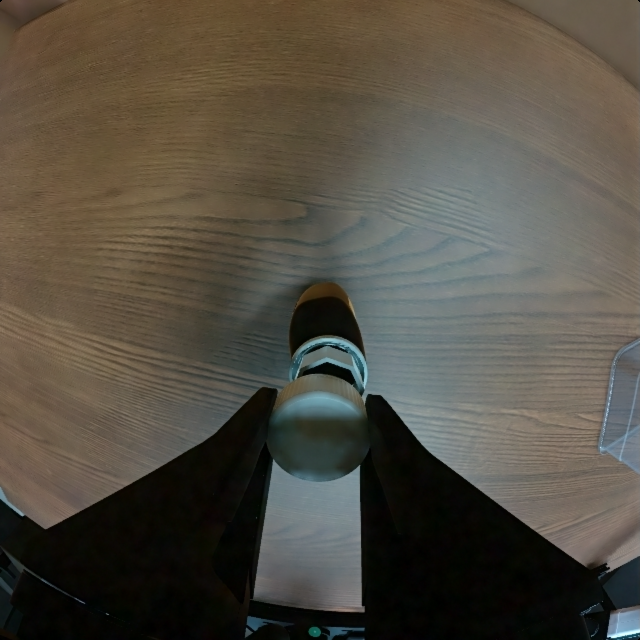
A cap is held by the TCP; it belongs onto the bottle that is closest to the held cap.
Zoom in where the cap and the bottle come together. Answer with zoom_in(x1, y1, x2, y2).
zoom_in(240, 270, 430, 460)
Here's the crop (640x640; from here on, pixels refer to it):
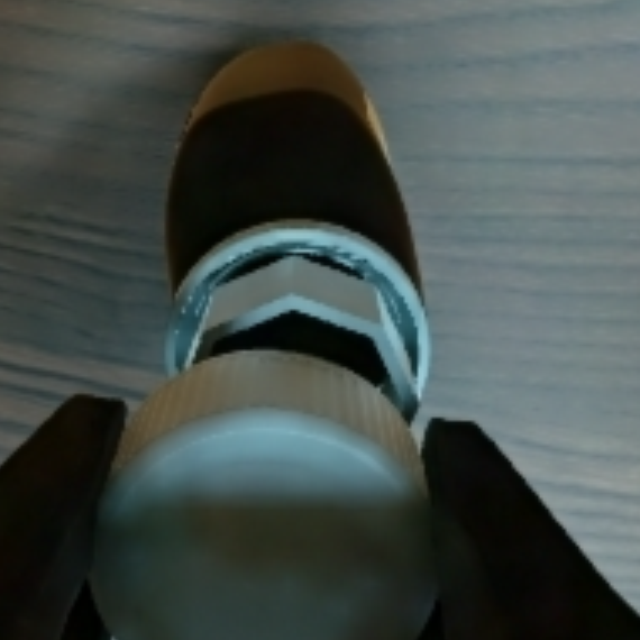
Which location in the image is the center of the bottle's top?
(295, 409)
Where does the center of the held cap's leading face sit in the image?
(267, 498)
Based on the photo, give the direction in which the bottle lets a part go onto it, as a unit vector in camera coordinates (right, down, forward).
[0.03, -0.23, 0.97]
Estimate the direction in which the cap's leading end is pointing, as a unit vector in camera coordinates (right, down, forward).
[0.02, -0.11, 0.99]
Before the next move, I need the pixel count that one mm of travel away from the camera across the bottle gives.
9.0
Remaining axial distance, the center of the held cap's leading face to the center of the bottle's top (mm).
8.7 mm
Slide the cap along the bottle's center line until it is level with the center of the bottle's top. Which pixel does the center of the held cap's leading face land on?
(270, 455)
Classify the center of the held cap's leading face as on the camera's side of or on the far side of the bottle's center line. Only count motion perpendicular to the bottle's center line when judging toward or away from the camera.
Far side
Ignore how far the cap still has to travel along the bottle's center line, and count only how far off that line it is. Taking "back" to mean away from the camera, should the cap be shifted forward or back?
forward
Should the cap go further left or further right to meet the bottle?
right
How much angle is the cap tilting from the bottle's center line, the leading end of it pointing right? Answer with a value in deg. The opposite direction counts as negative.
0
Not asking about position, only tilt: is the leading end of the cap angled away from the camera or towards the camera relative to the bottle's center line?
Away
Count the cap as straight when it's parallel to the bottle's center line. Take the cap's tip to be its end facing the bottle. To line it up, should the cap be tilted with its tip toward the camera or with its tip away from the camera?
Tilt it 7° with its tip toward the camera.
